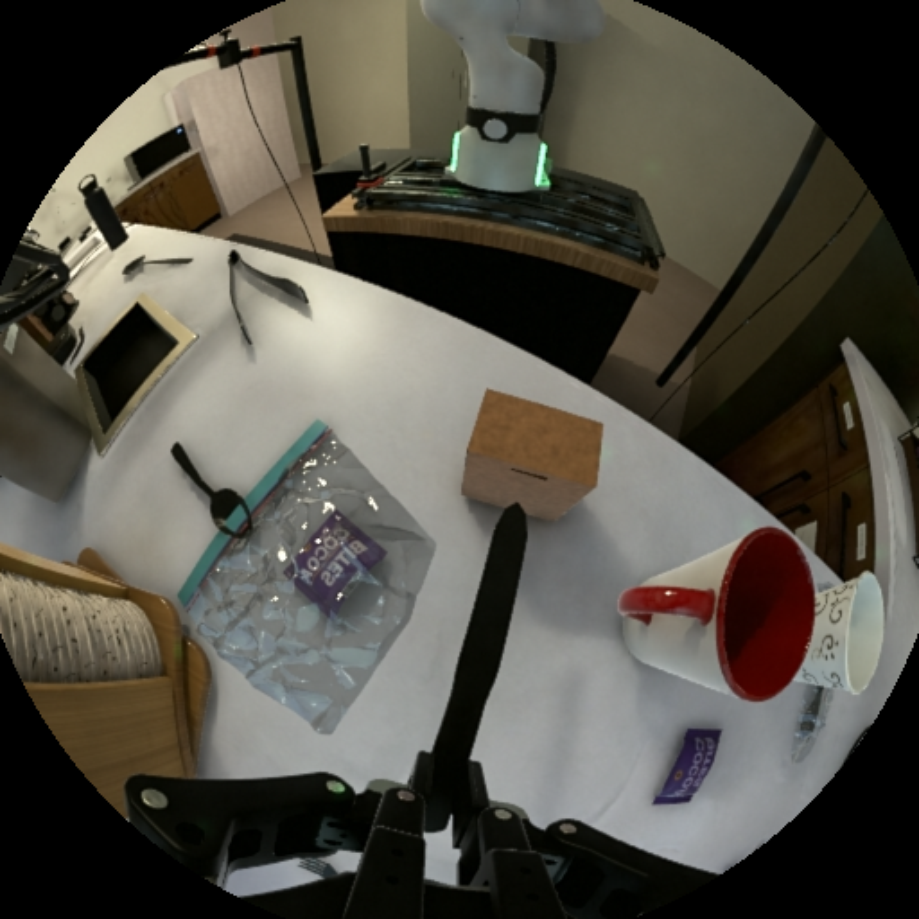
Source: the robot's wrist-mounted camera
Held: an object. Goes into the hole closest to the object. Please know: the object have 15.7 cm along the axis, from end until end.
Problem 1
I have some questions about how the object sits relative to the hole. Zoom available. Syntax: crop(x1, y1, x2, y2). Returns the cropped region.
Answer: crop(420, 400, 650, 630)
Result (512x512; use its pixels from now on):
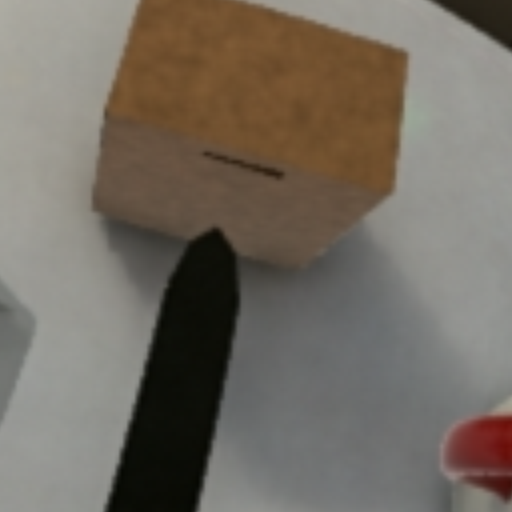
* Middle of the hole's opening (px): [242, 165]
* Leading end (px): [217, 226]
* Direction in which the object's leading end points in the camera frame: [0.27, -0.81, 0.53]
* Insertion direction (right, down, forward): [0.29, -0.87, 0.40]
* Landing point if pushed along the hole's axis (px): [235, 150]
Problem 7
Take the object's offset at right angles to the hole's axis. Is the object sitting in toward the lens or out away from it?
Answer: in
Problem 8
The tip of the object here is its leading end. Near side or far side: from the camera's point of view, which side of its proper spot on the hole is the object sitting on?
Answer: Near side
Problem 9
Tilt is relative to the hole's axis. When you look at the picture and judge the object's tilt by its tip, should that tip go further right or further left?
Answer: The tip should go further right.
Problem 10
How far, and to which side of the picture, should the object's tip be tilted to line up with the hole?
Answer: 1.6° to the right
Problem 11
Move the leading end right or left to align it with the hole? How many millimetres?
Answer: 2.3 mm right
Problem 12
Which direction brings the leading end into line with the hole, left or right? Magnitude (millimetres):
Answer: 2.3 mm right
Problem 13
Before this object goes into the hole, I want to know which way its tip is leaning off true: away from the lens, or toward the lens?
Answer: Away from the lens
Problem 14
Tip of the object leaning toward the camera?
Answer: No
